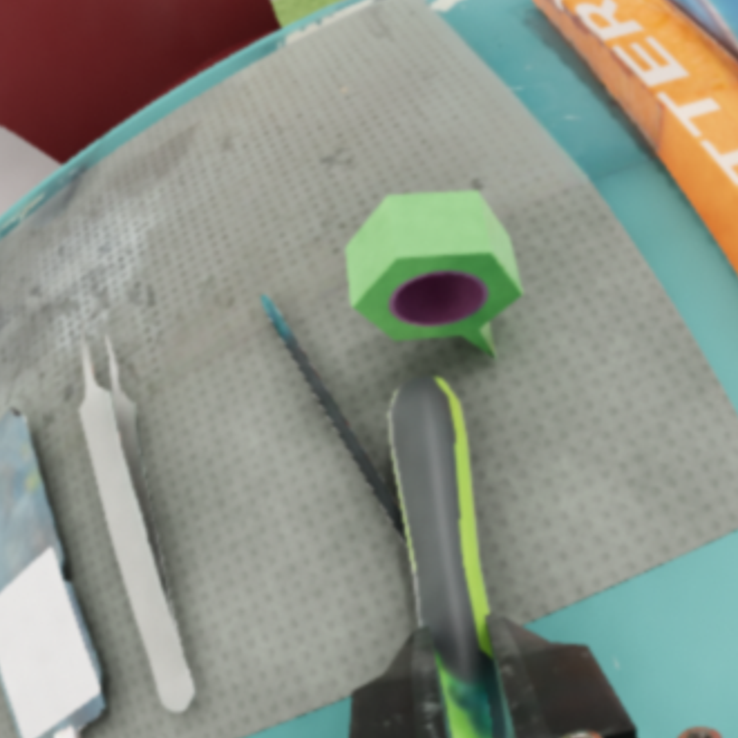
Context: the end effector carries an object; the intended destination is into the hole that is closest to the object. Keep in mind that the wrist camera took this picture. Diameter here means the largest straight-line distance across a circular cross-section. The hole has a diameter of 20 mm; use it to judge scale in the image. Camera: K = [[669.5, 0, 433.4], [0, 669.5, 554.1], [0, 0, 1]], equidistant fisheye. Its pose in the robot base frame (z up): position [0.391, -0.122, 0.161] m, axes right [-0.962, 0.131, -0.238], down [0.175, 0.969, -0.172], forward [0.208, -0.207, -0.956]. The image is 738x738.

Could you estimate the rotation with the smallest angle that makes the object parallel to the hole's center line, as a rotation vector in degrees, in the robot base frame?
[0, 0, 0]
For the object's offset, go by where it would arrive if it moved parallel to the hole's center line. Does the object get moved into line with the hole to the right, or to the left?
right
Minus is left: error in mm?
-7.0 mm
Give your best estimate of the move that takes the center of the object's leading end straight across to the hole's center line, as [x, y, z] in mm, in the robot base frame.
[-9.8, 0.0, 15.3]
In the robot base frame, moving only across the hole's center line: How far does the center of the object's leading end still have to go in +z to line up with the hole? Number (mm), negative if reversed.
+15.3
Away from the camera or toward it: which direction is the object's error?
Away from the camera.
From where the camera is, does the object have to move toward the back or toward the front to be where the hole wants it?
front
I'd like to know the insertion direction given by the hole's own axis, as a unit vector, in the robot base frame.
[0.00, -1.00, 0.00]
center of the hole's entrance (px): (438, 300)
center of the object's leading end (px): (420, 384)
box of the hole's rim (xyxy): [393, 273, 483, 323]
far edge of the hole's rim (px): (441, 323)
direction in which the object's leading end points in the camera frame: [-0.14, -0.97, 0.20]
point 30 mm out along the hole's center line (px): (458, 420)
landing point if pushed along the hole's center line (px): (414, 341)
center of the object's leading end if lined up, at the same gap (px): (446, 345)
